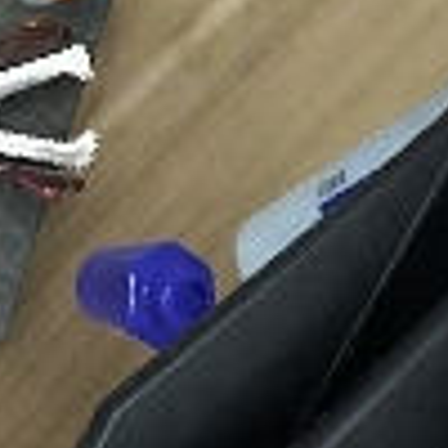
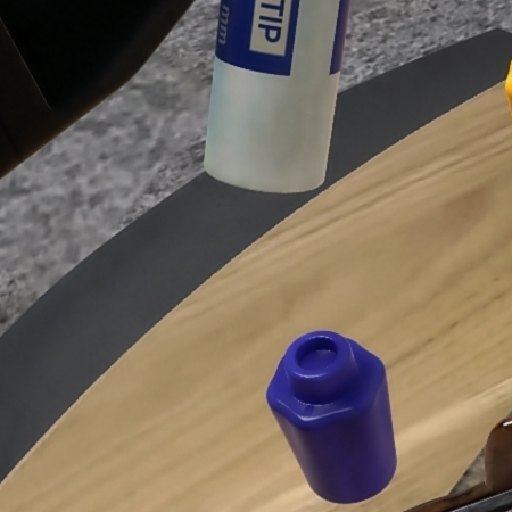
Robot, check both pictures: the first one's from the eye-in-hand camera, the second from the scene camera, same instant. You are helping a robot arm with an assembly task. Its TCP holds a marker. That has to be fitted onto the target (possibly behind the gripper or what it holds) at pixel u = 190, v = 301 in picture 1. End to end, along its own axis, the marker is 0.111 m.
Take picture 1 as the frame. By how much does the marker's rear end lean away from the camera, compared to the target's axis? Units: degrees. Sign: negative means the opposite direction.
8
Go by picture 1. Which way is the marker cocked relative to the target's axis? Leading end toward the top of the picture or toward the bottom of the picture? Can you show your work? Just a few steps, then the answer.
Leading end at (281, 272)
10 mm back along its center line: (331, 242)
If it were straight, that would be at (326, 276)
The difference has a component of 35.3 px toward the top of the picture
At about 7.36 px/mm, that's 35.3 / 7.36 = 4.8 mm
Its rear end leans asin(4.8 / 10) = 29° that way, so its leading end points toward the bottom of the picture
So: down
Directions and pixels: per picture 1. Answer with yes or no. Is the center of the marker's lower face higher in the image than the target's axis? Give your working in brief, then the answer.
Leading end at (281, 272), target at (190, 301)
Gap along the axis ≈ 30.5 mm
Pushed straight on, it lands at (171, 261)
Its miss has a component of 37.0 px toward the top of the picture
Scale that way ≈ 5.94 px/mm
Offset = 37.0 / 5.94 = 6.2 mm
So: yes
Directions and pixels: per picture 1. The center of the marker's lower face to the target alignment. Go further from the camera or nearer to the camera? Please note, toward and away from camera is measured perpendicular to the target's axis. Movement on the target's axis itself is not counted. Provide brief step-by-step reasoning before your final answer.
Picture 1: leading end at (281, 272), target at (190, 301)
Picture 2: leading end at (263, 173), target at (316, 353)
Let g be the gap along the axis, d the offset away from picture 1's camera, and s the offset downward in picture 1
s ≈ -6.2 mm
In picture 1 it looks 12.1 mm out along the axis: 0.53 g + 0.85 d + 0.03 s = 12.1
In picture 2 it looks 27.1 mm out along the axis: 0.71 g - 0.44 d - 0.55 s = 27.1
Solving: g = 30.5 mm, d = -4.6 mm
So: further
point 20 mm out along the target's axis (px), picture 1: (259, 312)
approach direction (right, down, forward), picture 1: [-0.66, 0.08, 0.75]
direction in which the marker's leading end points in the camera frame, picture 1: [-0.72, 0.51, 0.47]
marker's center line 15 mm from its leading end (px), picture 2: (276, 70)
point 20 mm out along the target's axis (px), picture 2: (288, 260)
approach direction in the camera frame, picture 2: [0.26, 0.64, 0.72]
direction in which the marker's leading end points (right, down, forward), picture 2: [-0.11, 0.88, 0.46]
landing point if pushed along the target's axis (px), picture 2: (308, 320)
